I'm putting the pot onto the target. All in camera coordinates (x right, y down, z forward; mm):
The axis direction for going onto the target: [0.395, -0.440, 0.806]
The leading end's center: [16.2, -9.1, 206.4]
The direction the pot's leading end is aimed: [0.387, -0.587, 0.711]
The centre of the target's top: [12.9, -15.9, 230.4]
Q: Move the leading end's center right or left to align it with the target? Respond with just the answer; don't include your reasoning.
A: Left

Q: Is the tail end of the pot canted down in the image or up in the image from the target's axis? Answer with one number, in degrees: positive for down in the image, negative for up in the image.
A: 10

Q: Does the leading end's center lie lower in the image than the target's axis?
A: No
